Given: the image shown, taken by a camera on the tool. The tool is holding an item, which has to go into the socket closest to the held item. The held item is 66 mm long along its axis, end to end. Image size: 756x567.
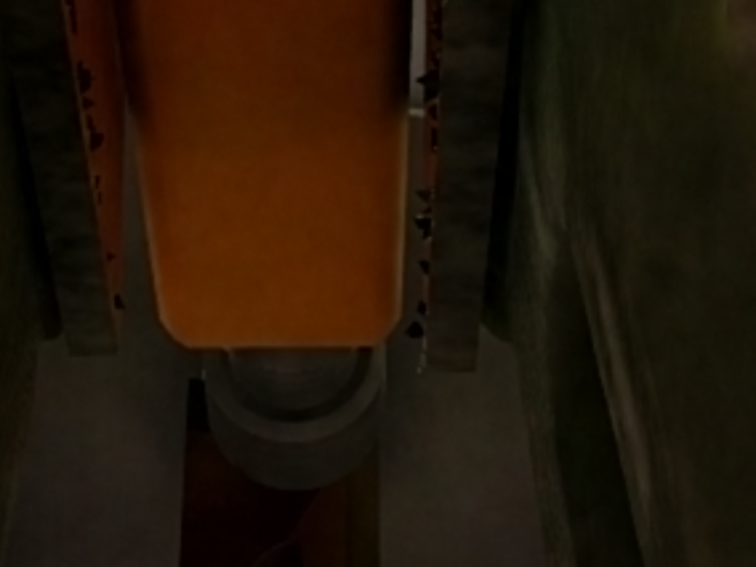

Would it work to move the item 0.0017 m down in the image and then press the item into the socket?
Not yet. Tilt the item's tail end 15° right, pivoting on its leading end. Then make that move, and slide it straight in.
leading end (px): (296, 409)
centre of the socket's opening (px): (282, 485)
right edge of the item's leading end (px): (383, 409)
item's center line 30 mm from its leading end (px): (281, 75)
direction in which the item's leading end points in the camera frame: [0.01, 0.60, 0.80]
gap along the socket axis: 0.0045 m
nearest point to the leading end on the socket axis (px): (306, 446)
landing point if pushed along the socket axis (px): (272, 449)
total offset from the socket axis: 0.0018 m
